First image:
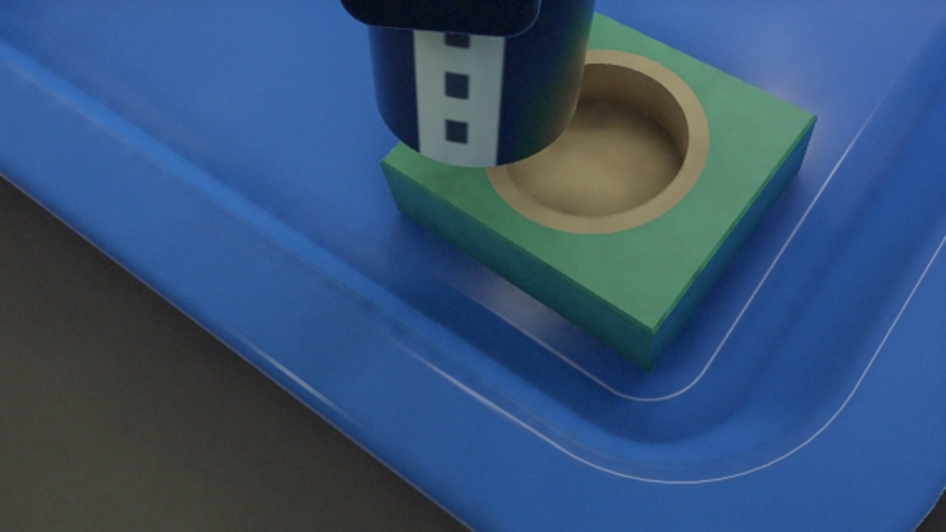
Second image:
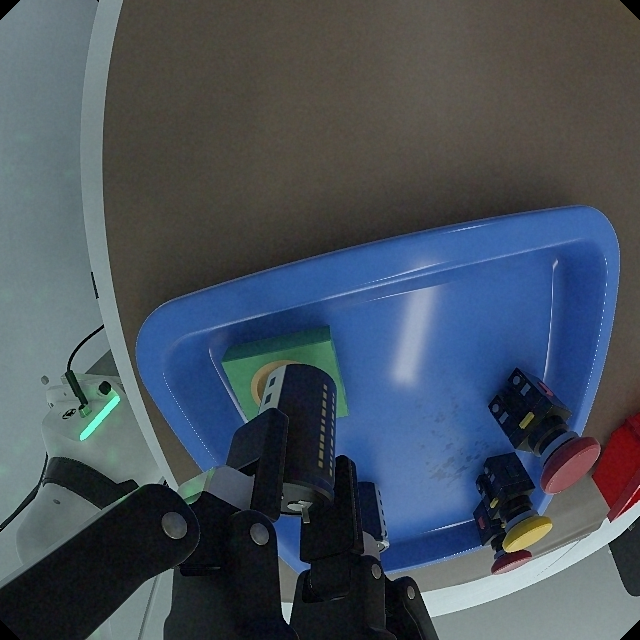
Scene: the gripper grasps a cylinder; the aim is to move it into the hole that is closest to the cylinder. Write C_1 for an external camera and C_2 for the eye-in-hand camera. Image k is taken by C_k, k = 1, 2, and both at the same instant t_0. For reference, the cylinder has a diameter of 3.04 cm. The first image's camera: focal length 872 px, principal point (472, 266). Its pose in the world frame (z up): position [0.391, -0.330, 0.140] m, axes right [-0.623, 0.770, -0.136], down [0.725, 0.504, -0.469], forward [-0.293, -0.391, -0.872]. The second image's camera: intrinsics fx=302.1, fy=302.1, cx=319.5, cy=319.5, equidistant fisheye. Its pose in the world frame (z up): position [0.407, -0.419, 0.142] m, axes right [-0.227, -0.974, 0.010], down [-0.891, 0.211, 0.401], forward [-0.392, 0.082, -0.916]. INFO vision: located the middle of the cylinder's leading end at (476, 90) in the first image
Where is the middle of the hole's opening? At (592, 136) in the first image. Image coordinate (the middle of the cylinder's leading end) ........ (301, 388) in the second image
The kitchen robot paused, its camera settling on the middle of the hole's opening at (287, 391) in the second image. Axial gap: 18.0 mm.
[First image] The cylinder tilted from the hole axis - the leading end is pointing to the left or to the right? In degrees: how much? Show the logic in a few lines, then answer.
Leading end at (476, 90)
10 mm back along its center line: (478, 41)
If it were straight, that would be at (467, 44)
The difference has a component of 11.3 px to the right
At about 7.12 px/mm, that's 11.3 / 7.12 = 1.6 mm
Its tail end leans asin(1.6 / 10) = 9° that way, so its leading end points to the left
Answer: 9° left
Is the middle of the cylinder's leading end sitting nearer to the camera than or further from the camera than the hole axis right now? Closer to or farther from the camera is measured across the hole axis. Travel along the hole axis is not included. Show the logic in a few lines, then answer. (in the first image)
The first image: leading end at (476, 90), hole at (592, 136)
The second image: leading end at (301, 388), hole at (287, 391)
Let g be the gap along the axis, d the offset away from the first image's camera, and s the offset to the right in the first image
s ≈ -17.3 mm
In the first image it looks 7.7 mm out along the axis: 0.59 g + 0.8 d + 0.08 s = 7.7
In the second image it looks 5.6 mm across the axis (right is positive): 0.9 d - 0.43 s = 5.6
Solving: g = 18.2 mm, d = -2.0 mm
Answer: Nearer
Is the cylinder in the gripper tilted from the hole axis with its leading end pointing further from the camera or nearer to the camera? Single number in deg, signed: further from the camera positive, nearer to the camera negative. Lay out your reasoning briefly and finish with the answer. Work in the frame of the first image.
Leading end at (476, 90)
10 mm back along its center line: (478, 41)
If it were straight, that would be at (467, 44)
The difference has a component of 1.6 px further from the camera
At about 5.38 px/mm, that's 1.6 / 5.38 = 0.3 mm
Its tail end leans asin(0.3 / 10) = 2° that way, so its leading end points nearer to the camera
Answer: -2
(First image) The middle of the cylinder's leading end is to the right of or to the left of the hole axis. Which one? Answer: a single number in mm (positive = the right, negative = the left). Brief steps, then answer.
Leading end at (476, 90), hole at (592, 136)
Gap along the axis ≈ 18.0 mm
Pushed straight in, it lands at (490, 159)
Its miss has a component of 103.9 px to the left
Scale that way ≈ 5.99 px/mm
Offset = 103.9 / 5.99 = 17.3 mm
Answer: -17.3
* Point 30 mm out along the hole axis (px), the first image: (589, 5)
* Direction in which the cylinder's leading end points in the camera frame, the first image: [-0.02, 0.51, 0.86]
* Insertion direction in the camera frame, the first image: [0.14, 0.47, 0.87]
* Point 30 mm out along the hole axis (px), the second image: (282, 433)
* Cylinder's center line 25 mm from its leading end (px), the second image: (294, 436)
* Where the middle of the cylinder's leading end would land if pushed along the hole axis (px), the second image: (302, 366)
